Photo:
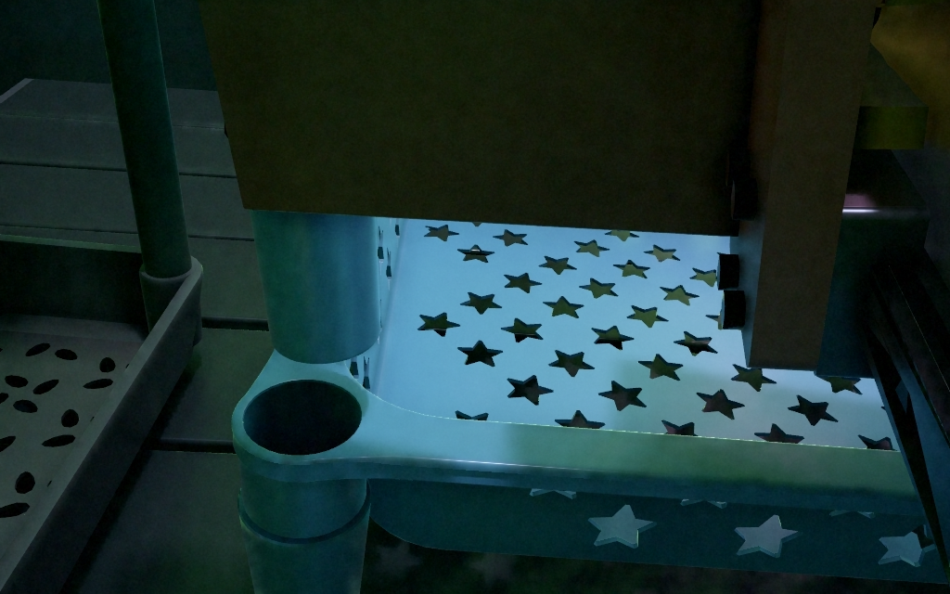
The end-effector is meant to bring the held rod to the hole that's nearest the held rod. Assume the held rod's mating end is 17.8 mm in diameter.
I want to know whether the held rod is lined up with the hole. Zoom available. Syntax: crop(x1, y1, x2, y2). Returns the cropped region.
crop(140, 150, 480, 490)
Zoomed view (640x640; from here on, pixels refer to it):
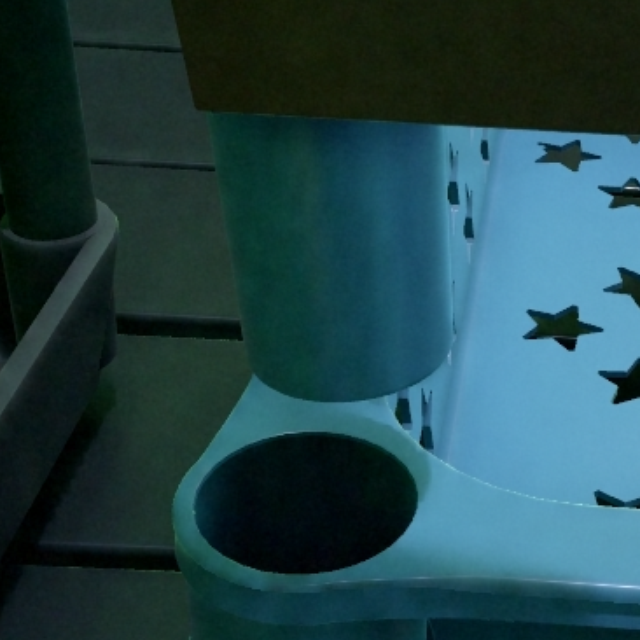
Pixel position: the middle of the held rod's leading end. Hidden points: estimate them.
(351, 353)
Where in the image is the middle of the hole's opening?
(307, 497)
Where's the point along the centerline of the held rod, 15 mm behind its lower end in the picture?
(335, 197)
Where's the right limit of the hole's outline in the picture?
(417, 492)
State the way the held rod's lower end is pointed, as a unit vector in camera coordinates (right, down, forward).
[0.00, 0.87, 0.50]
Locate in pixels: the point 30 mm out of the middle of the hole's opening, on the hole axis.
(298, 203)
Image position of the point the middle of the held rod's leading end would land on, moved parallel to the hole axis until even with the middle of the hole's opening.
(353, 481)
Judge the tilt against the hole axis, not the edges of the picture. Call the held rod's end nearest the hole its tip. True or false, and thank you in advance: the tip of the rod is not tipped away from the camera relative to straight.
True
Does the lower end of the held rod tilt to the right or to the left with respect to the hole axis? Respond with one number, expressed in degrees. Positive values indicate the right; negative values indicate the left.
4
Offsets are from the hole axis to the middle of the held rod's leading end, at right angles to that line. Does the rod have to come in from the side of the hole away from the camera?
Yes
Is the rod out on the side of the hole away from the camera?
Yes
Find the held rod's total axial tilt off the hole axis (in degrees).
5
